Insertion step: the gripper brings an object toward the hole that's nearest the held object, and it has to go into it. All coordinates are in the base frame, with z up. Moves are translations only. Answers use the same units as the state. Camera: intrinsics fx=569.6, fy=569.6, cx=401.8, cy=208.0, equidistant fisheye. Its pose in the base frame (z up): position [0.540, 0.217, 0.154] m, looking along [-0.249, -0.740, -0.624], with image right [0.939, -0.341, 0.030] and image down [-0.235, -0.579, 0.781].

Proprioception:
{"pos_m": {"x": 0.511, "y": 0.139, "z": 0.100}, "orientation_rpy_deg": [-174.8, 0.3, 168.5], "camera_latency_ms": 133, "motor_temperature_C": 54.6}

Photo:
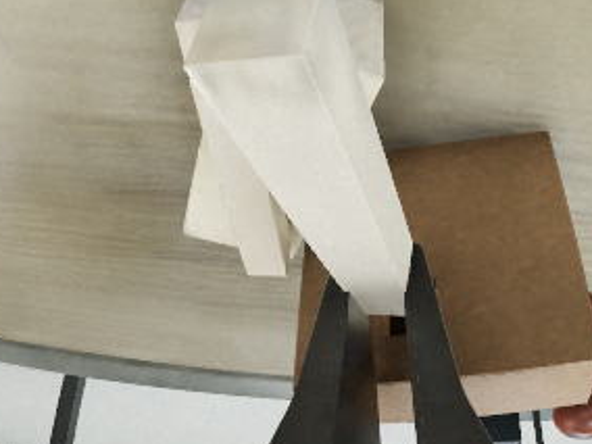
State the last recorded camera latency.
133 ms

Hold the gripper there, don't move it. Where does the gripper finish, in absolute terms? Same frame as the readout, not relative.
{"x": 0.511, "y": 0.139, "z": 0.100}

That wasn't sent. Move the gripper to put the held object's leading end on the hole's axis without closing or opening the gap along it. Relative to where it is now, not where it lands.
{"x": 0.000, "y": 0.000, "z": -0.007}
